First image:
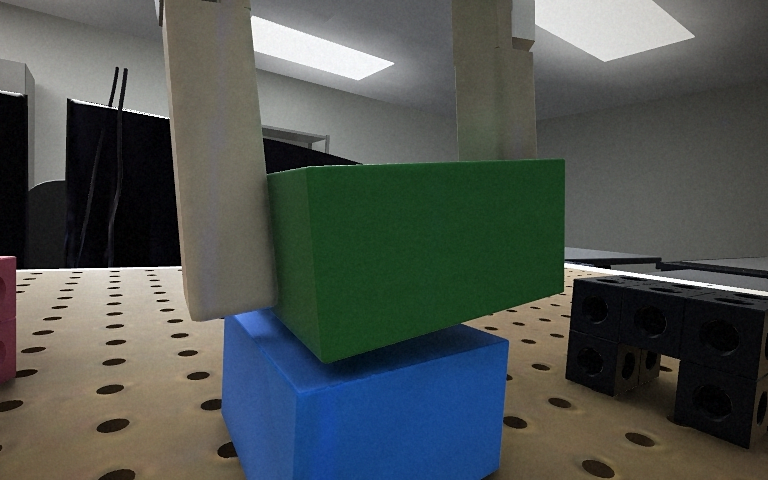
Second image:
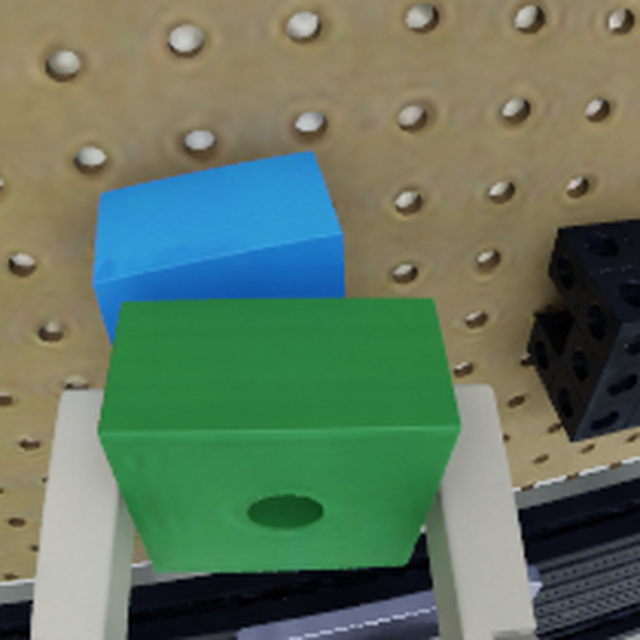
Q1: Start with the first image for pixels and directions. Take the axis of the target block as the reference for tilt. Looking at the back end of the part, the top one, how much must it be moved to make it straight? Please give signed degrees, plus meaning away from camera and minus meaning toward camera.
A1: +5°
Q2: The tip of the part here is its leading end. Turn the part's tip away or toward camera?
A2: toward
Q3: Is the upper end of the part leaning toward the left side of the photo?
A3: Yes
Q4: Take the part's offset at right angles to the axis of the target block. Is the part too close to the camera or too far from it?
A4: Too far
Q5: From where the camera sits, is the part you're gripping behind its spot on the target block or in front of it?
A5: Behind
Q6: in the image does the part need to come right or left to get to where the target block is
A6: left
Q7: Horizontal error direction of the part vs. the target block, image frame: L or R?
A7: R
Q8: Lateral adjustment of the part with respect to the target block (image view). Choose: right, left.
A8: Left
